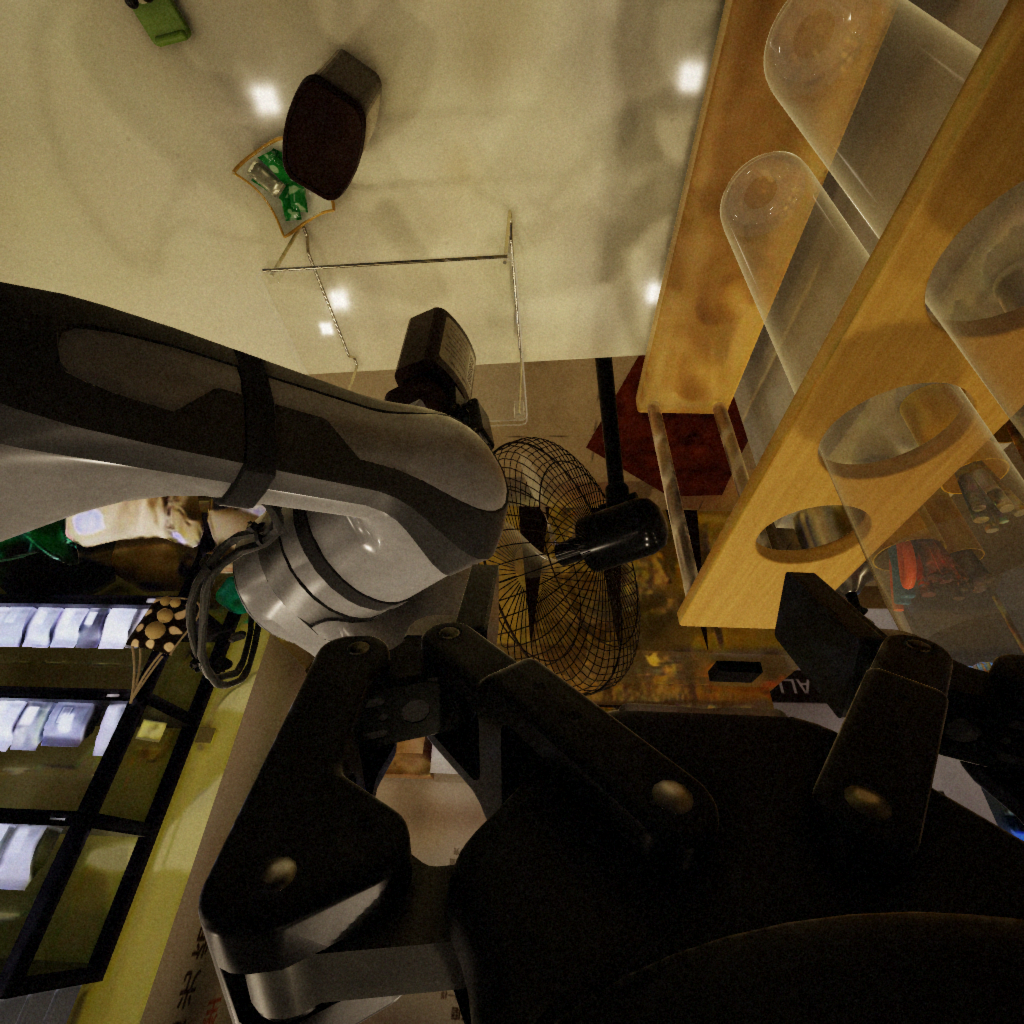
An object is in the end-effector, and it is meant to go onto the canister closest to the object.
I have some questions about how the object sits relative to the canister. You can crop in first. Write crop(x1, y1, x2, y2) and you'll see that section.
crop(340, 350, 490, 500)
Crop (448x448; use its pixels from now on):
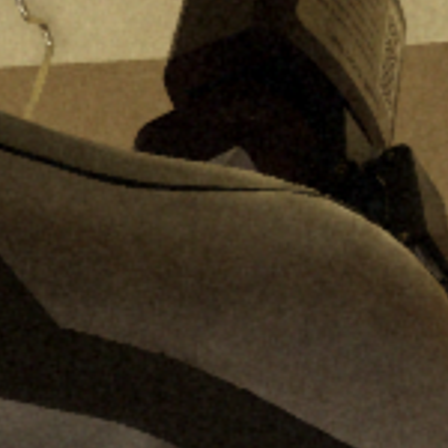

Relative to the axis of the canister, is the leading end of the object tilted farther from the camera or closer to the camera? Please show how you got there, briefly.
If it were straight, the object would be seen about 45° from end-on
It's seen about 30° from end-on
Its tail end leans 45 - 30 = 15° closer to the camera, so its leading end points farther from the camera
So: Farther

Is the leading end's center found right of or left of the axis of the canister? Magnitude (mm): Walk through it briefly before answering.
Leading end at [262, 212], canister at [278, 133]
Gap along the axis ≈ 43.3 mm
Pushed straight on, it lands at [278, 133]
Its miss has a component of 0.4 px left
Scale that way ≈ 2.67 px/mm
Offset = 0.4 / 2.67 = 0.1 mm
So: 0.1 mm left

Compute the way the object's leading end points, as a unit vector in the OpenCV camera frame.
[-0.05, -0.63, 0.77]
